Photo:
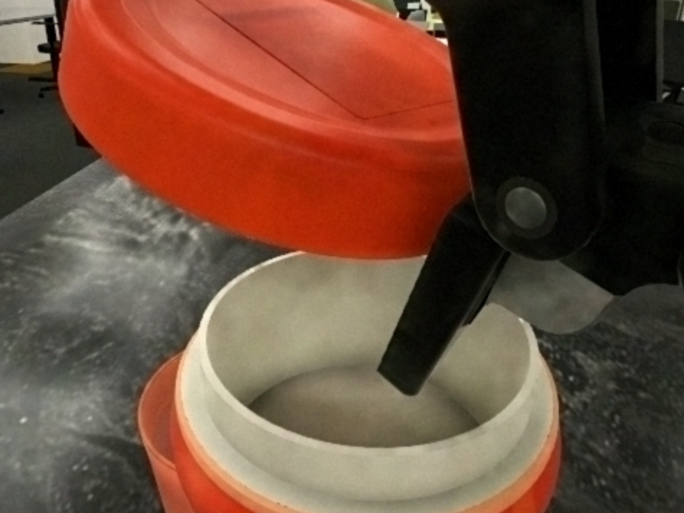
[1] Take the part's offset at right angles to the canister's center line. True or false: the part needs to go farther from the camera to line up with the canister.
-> False
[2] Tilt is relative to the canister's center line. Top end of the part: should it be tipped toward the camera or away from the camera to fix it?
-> away
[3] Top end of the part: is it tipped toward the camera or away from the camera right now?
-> toward
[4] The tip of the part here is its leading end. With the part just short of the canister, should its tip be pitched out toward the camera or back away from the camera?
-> Out toward the camera
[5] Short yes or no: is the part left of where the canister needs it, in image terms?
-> Yes
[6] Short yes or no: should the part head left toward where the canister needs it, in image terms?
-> No
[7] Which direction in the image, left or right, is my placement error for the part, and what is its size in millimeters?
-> Left, 13.8 mm
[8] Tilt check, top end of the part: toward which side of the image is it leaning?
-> Right
